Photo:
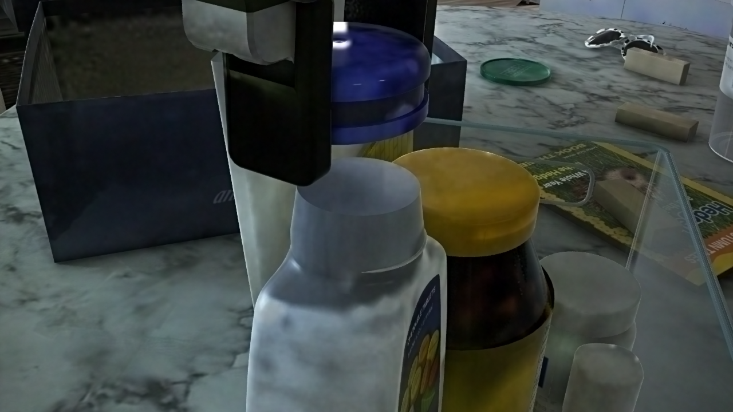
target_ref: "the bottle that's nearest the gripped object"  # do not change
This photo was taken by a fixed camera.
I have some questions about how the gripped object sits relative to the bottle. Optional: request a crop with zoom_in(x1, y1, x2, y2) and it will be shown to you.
zoom_in(250, 0, 510, 260)
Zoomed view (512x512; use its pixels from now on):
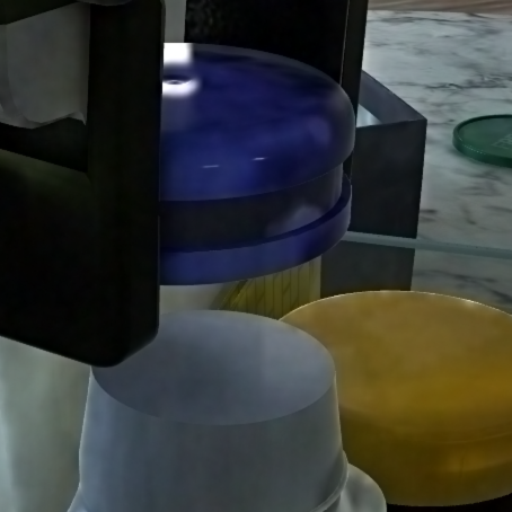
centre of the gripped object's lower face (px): (175, 214)
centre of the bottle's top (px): (213, 361)
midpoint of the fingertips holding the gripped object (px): (166, 277)
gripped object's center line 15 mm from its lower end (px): (174, 85)
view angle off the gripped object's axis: 68°
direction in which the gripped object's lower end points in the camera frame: [-0.01, 0.87, 0.49]
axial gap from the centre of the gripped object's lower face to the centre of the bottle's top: 20.7 mm
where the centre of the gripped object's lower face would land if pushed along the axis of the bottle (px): (174, 372)

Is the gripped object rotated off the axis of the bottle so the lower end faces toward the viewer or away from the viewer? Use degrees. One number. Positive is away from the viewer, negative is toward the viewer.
-1

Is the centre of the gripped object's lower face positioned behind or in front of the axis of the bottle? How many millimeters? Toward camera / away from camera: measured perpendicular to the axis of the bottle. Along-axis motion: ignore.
in front, 2.8 mm

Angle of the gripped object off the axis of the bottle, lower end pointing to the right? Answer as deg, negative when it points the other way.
1
